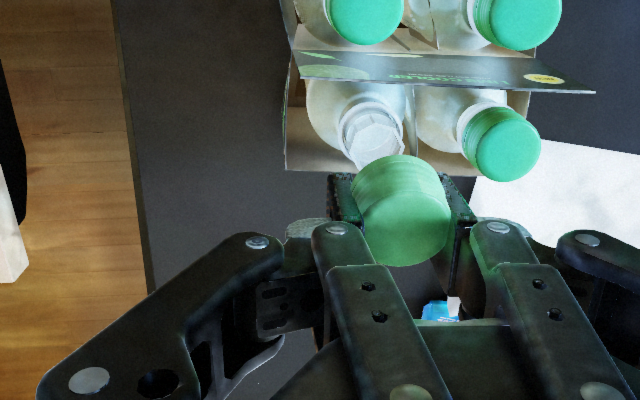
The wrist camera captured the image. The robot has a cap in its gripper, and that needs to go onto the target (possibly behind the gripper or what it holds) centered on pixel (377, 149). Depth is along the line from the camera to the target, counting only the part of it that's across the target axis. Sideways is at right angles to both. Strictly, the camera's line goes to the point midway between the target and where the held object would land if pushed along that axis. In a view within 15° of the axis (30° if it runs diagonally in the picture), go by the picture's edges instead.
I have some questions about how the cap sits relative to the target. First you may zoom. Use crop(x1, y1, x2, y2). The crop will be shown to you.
crop(230, 50, 470, 290)
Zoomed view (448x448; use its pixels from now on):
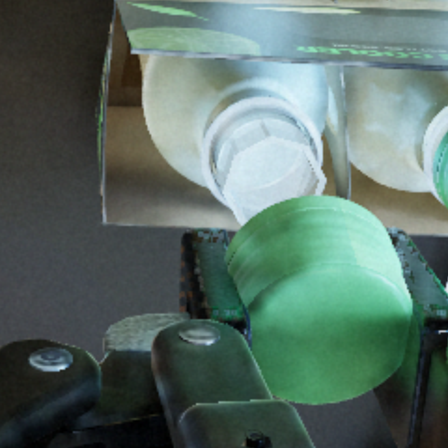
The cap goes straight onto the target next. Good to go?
No. Swing the cap's rear end 5.2 deg right and 10.5 deg toward the camera, pivoting on its leading end. Move the cap 0.0056 m away from the camera. Then slide it straight on.
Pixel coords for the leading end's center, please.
[307, 268]
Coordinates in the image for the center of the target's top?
[274, 185]
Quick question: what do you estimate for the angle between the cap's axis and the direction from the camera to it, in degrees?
36.0 deg
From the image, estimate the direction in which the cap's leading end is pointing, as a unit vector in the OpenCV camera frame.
[-0.04, -0.58, 0.82]
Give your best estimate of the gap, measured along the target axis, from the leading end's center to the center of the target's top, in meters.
0.0533 m
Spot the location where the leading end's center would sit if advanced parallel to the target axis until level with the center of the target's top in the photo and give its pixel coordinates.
[261, 162]
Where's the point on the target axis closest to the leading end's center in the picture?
[324, 297]
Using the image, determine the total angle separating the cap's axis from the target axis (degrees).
11.7 deg
